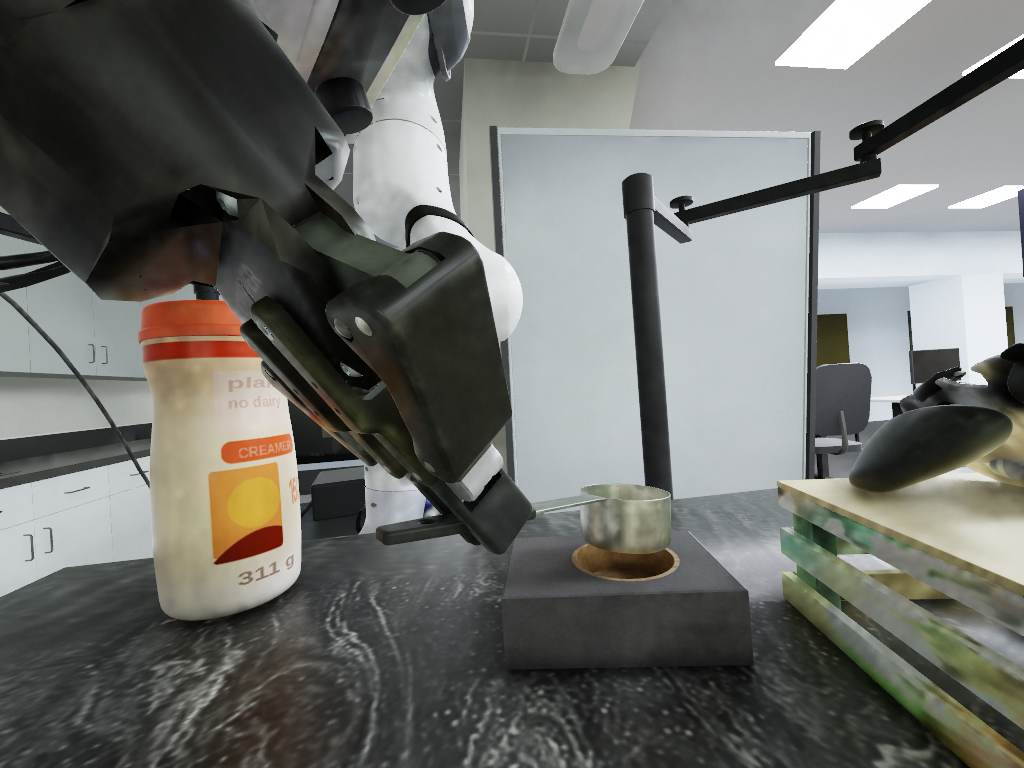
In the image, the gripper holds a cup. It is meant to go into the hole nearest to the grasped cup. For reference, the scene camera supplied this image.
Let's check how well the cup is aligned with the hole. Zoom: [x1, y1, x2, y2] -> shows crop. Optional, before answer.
[510, 450, 690, 630]
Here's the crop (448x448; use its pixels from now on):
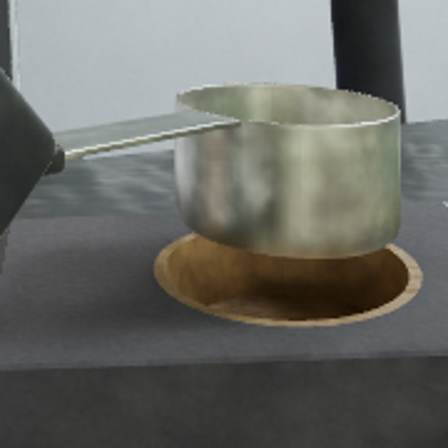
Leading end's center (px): (285, 227)
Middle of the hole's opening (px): (283, 267)
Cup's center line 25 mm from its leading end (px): (285, 96)
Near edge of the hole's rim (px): (287, 320)
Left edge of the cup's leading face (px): (178, 218)
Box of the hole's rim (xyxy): [165, 224, 409, 320]
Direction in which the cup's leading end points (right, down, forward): [-0.01, 1.00, -0.05]
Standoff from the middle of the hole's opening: 7.6 mm
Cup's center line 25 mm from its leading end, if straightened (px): (276, 98)
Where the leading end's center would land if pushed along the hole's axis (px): (288, 266)

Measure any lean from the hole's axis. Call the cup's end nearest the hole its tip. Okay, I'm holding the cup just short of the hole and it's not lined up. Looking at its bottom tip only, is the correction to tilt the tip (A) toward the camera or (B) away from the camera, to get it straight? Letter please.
B

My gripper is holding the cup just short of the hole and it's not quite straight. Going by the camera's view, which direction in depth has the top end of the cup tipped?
Away from the camera

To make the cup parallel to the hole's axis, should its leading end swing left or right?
Right

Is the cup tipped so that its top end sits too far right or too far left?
right
